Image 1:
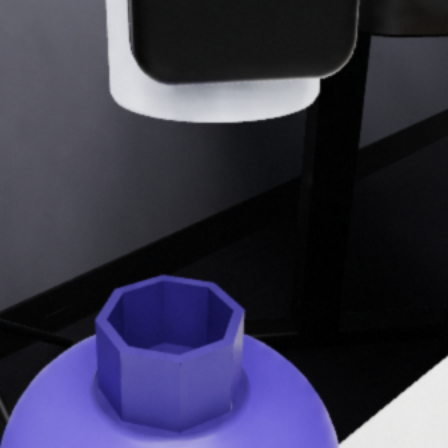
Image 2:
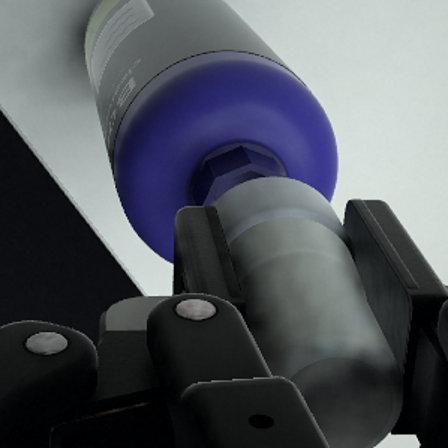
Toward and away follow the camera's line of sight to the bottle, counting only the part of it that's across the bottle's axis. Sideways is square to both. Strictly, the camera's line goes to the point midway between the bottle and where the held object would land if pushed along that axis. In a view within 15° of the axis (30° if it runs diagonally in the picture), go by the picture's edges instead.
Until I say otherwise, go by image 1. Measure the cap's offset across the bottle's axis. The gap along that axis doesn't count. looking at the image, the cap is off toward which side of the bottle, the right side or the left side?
the right side

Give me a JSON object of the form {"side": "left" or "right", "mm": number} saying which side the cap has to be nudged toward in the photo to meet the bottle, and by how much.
{"side": "left", "mm": 4.9}

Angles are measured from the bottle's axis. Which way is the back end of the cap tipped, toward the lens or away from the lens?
Away from the lens

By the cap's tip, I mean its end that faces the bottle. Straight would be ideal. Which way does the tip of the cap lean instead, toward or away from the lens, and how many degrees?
Toward the lens, 3°

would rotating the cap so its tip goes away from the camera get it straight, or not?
yes

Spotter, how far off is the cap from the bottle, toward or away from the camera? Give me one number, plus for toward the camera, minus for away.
-3.7 mm

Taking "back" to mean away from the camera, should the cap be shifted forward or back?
forward
